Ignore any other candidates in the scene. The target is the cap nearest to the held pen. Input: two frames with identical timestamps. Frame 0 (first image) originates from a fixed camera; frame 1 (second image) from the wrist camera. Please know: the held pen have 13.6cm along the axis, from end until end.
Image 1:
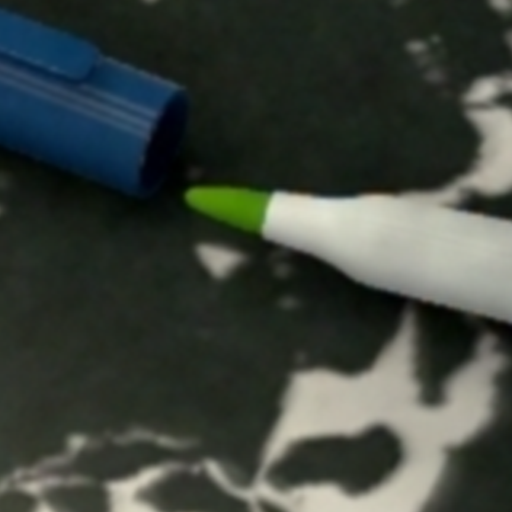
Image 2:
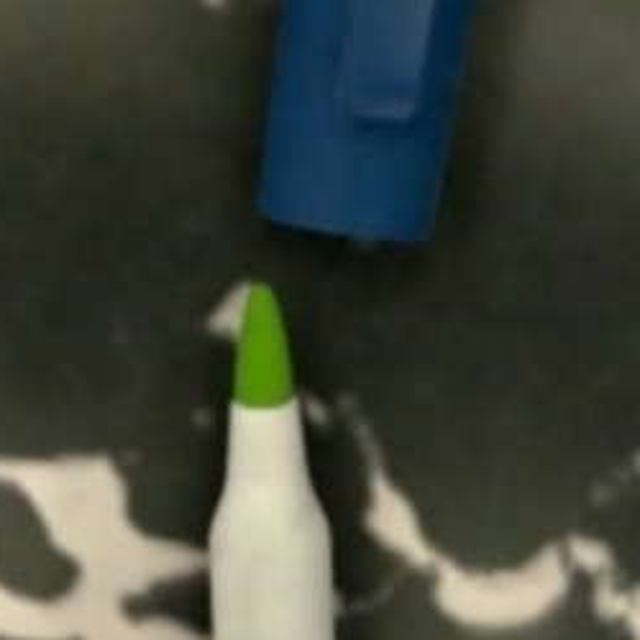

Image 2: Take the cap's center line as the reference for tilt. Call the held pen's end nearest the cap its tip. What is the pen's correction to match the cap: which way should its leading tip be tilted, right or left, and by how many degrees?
Right, 10 degrees

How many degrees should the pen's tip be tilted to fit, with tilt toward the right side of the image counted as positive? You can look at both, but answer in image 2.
10°

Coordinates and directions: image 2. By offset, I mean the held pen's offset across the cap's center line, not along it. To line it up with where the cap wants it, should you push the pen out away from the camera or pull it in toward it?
Push out

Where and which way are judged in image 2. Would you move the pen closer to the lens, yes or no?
No

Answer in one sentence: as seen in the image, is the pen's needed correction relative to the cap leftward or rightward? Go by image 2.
Its needed correction is rightward.

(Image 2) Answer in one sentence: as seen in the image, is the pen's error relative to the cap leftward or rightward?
Its error is leftward.
